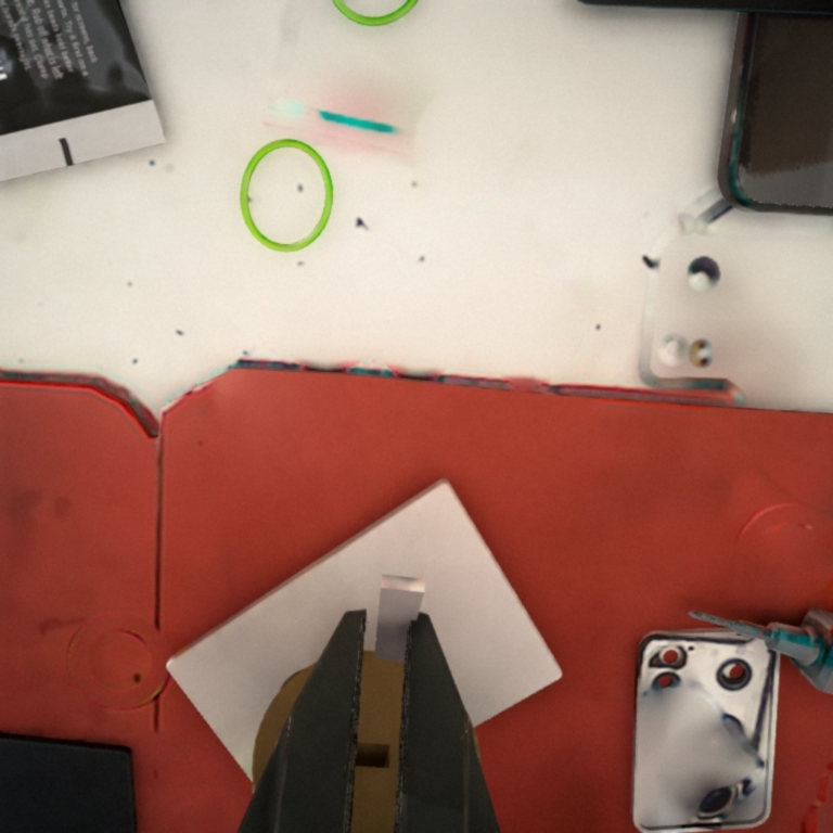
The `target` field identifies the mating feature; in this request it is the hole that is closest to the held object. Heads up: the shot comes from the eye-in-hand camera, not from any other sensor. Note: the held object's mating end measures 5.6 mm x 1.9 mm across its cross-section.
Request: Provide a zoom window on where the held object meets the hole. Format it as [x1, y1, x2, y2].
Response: [190, 460, 540, 810]
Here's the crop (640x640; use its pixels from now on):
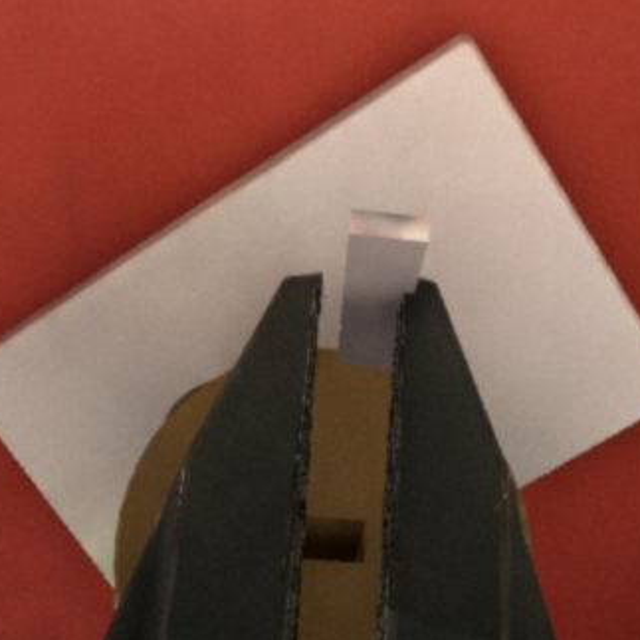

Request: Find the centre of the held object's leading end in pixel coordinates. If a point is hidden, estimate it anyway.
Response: (367, 359)

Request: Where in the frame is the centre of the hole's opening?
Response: (327, 538)

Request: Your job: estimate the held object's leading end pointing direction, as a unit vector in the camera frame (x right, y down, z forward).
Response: [-0.09, 0.58, 0.81]

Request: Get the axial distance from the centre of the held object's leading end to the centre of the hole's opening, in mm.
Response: 32.4 mm

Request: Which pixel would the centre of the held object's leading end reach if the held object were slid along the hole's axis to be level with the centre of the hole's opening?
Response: (334, 500)

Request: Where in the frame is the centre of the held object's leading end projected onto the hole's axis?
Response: (359, 401)

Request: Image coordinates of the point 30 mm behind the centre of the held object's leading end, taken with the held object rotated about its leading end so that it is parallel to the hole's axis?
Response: (410, 174)

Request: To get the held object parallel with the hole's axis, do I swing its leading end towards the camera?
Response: Yes

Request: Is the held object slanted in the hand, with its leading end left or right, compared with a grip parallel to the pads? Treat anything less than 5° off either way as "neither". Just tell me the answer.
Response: neither

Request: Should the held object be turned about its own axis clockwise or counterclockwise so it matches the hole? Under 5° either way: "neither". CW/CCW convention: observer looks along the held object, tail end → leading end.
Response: neither

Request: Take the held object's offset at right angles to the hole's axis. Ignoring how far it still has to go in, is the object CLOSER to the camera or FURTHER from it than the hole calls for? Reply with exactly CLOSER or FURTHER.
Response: FURTHER

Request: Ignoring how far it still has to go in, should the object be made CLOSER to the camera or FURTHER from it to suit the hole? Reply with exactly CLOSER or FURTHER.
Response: CLOSER

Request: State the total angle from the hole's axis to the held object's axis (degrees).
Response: 9.4°

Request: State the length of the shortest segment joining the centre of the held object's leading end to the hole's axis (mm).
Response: 4.1 mm
